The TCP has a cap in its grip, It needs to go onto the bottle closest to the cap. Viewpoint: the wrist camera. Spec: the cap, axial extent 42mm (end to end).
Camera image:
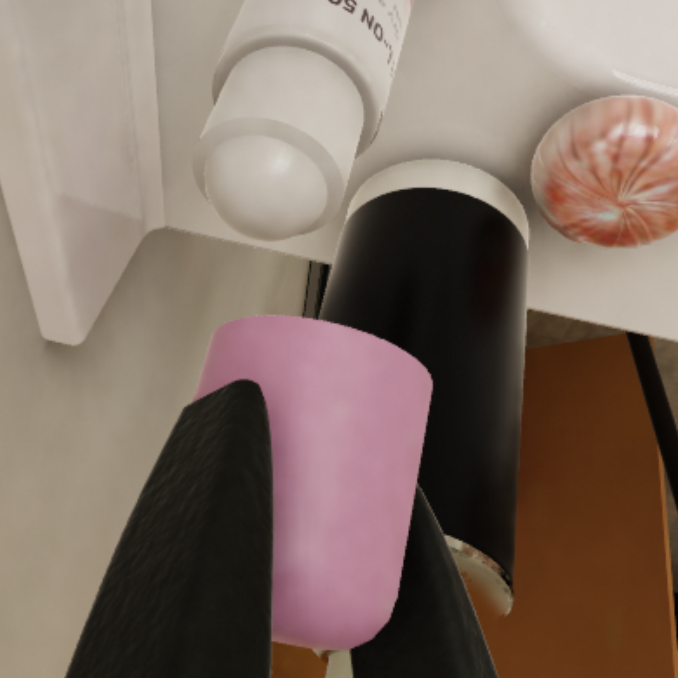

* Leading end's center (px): [320, 365]
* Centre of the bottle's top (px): [252, 221]
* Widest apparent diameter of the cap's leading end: 227 px
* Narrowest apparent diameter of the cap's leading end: 80 px
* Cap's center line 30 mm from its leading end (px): [278, 552]
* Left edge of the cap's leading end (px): [210, 337]
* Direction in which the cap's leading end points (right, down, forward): [0.21, -0.88, 0.43]
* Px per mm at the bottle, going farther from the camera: 3.7
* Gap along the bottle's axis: 28 mm
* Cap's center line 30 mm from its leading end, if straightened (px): [277, 538]
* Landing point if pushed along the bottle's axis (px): [350, 243]
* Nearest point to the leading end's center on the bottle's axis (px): [209, 339]

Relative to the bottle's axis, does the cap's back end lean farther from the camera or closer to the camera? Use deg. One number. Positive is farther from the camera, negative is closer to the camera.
13.6

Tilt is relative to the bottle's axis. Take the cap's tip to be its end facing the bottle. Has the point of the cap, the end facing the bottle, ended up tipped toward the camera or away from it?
Toward the camera

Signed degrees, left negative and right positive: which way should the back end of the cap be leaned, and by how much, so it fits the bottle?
-2.3°

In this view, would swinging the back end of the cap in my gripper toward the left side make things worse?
No

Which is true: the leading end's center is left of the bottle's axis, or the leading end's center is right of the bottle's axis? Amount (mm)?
Right, 19 mm

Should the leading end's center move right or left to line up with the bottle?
Left
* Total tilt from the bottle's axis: 13.8 deg
